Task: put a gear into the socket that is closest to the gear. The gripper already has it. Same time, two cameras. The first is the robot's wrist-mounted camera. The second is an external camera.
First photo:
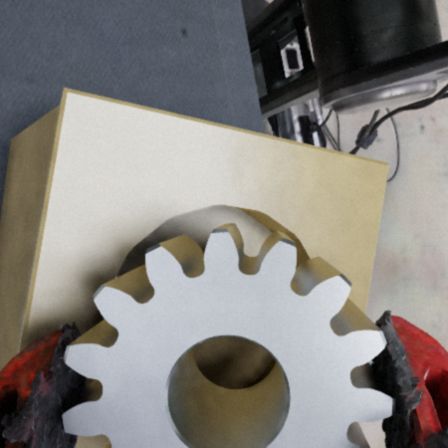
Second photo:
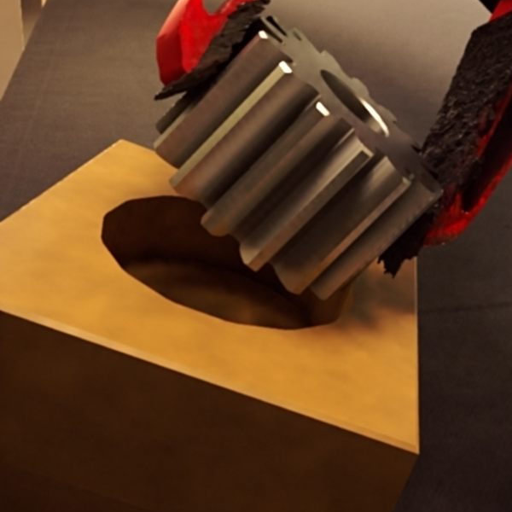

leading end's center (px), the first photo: [235, 345]
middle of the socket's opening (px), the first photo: [221, 320]
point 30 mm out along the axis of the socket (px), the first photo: [291, 374]
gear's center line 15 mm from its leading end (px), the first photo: [231, 372]
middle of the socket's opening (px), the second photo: [233, 255]
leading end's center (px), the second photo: [253, 206]
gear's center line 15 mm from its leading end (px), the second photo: [313, 145]
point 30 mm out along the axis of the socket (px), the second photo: [294, 96]
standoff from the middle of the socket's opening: 8.8 mm
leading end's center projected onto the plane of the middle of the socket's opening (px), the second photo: [236, 251]
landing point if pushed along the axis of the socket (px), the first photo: [219, 331]
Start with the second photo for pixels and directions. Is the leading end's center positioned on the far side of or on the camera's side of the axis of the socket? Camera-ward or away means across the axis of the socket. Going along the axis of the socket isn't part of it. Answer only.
far side
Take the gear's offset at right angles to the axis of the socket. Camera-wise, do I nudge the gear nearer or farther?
nearer
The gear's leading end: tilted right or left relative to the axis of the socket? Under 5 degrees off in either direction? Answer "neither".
left
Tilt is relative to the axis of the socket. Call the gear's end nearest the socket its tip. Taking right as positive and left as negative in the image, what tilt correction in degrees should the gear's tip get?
23°
